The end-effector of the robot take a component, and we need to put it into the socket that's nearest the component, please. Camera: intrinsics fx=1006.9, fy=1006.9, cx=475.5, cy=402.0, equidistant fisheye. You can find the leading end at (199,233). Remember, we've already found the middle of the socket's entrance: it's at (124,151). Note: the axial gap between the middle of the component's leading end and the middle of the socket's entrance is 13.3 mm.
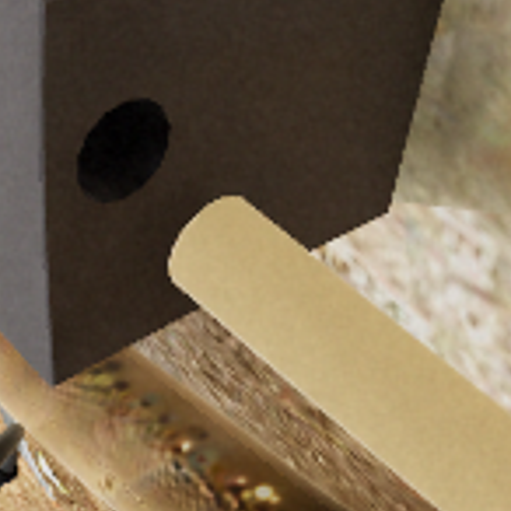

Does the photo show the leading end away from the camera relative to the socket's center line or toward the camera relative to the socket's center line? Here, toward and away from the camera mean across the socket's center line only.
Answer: away

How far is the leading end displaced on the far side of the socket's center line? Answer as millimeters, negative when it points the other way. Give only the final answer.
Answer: 6.8

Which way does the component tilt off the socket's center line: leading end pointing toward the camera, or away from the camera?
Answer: toward

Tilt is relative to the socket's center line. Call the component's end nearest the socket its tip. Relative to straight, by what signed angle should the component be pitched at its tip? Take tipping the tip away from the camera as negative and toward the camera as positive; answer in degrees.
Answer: -13°

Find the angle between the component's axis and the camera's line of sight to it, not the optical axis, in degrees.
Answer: 68 degrees

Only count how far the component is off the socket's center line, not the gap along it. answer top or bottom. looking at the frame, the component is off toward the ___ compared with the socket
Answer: bottom

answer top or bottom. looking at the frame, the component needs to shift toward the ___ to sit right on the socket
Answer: top

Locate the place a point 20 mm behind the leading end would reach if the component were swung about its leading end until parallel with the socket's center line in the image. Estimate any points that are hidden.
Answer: (303,318)

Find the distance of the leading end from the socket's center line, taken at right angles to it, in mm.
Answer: 7.1 mm
